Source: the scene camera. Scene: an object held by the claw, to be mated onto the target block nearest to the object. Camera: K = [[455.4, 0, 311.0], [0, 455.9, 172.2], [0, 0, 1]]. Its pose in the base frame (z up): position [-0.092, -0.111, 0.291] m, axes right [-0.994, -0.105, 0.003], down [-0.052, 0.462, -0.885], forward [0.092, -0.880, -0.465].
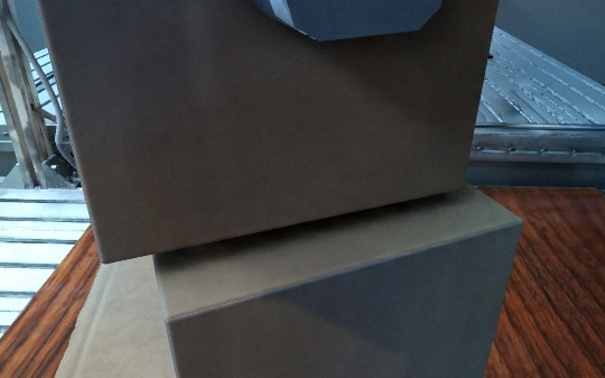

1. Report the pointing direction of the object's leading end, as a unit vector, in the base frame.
[0.02, 0.00, -1.00]

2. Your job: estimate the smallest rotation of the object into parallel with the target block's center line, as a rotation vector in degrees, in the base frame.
[0, 1, 0]

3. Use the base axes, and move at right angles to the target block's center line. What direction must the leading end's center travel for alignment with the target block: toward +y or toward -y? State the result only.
+y

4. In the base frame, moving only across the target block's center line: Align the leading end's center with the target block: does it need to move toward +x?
No

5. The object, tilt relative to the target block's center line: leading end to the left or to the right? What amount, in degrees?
Left, 1.0 degrees

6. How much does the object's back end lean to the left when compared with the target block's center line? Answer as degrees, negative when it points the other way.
-1.0

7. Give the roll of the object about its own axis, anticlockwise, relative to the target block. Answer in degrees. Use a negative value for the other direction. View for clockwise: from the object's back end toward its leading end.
-0.7

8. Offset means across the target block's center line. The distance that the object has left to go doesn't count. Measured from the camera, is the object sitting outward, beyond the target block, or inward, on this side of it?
Outward

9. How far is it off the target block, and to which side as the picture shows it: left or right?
8.8 mm to the left

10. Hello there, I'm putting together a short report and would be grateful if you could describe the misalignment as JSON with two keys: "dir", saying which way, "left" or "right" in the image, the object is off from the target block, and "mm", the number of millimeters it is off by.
{"dir": "left", "mm": 8.8}

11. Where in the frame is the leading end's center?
(256, 149)

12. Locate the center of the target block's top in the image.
(300, 176)

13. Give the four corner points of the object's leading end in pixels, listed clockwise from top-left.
(100, 118), (329, 93), (464, 190), (100, 267)

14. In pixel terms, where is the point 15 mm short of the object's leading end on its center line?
(253, 79)

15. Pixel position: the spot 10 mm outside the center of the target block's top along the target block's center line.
(299, 130)

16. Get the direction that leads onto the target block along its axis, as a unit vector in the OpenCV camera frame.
[0.00, 0.89, 0.47]

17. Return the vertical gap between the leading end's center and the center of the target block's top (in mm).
3.3 mm

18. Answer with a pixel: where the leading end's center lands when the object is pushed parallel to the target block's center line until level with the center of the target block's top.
(257, 163)

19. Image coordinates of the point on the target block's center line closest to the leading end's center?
(300, 161)

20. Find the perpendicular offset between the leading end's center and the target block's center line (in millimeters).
11.0 mm
